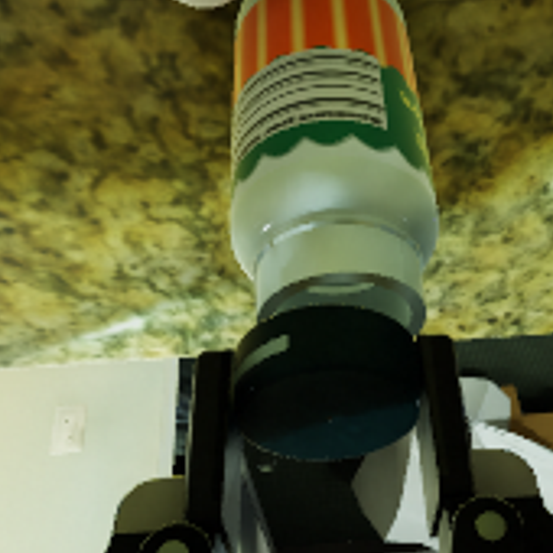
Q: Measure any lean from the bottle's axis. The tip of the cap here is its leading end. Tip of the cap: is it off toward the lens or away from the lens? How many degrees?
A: Away from the lens, 6°
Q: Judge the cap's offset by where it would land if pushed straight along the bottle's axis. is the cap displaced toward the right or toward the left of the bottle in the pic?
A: toward the left
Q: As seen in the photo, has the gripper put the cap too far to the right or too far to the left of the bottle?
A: It has put it too far to the left.
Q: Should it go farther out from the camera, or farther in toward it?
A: Farther in toward the camera, 2.2 mm.
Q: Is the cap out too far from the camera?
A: Yes
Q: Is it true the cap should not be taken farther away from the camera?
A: Yes
